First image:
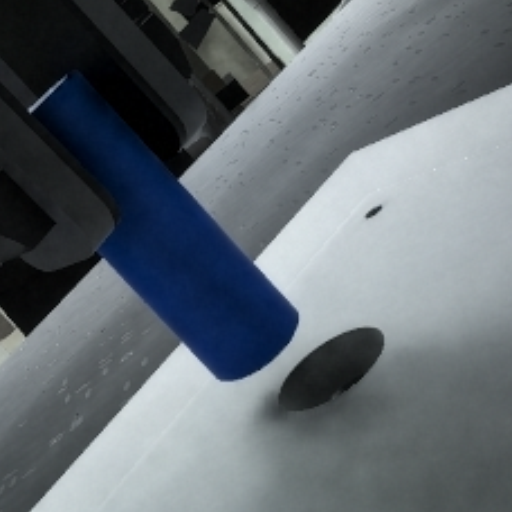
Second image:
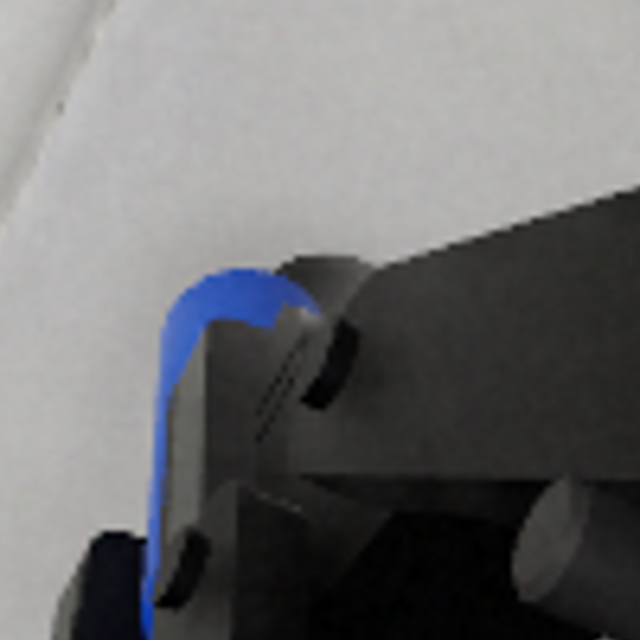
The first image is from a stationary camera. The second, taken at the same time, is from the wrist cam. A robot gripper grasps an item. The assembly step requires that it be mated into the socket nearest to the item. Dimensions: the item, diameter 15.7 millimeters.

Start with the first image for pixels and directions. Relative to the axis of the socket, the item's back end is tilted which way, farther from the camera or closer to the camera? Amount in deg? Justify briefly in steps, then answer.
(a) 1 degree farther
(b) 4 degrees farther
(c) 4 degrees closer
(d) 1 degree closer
If it were straight, the item would be seen about 71° from end-on
It's seen about 67° from end-on
Its back end leans 71 - 67 = 4° closer to the camera, so its leading end points farther from the camera
So: c

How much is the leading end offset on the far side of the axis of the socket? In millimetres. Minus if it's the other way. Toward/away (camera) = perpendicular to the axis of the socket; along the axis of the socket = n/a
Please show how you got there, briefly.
The first image: leading end at [256, 345], socket at [329, 367]
The second image: leading end at [244, 344], socket at [327, 339]
Let g be the gap along the axis, d the offset away from the first image's camera, and s the offset to the right in the first image
s ≈ -5.7 mm
In the first image it looks 8.5 mm out along the axis: 0.92 g + 0.39 d + 0.01 s = 8.5
In the second image it looks -0.2 mm out along the axis: 0.34 g - 0.84 d - 0.42 s = -0.2
Solving: g = 6.8 mm, d = 5.8 mm
So: 5.8

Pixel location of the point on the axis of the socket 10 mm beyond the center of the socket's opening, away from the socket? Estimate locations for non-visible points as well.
[283, 314]

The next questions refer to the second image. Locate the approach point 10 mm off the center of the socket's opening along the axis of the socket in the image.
[329, 376]

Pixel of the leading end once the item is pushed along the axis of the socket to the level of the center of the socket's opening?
[244, 320]

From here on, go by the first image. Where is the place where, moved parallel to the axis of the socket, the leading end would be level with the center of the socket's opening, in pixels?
[286, 379]

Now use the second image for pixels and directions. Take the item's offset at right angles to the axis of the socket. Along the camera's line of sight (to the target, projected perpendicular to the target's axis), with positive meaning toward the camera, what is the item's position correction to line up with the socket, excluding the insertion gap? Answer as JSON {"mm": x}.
{"mm": -2.2}
